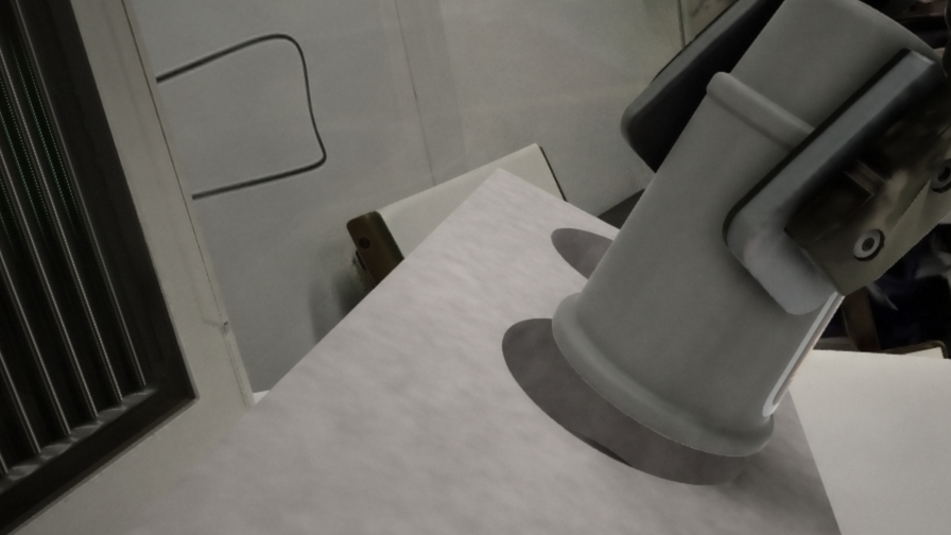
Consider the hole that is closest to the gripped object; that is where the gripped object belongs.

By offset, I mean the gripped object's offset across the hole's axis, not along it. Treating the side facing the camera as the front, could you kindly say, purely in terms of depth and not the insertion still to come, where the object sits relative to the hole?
Behind it

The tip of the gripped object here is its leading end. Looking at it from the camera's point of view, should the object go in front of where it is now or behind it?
front

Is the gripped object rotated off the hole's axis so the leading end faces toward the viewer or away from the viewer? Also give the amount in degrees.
away, 1°

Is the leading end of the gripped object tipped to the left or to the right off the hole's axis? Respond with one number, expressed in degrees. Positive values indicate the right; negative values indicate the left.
-1
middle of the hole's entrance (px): (627, 394)
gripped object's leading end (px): (659, 378)
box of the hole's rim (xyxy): [502, 318, 744, 485]
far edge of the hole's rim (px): (652, 354)
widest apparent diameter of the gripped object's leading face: 248 px
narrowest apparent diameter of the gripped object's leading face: 93 px
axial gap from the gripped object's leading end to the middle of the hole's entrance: 5 mm
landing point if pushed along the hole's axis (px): (645, 402)
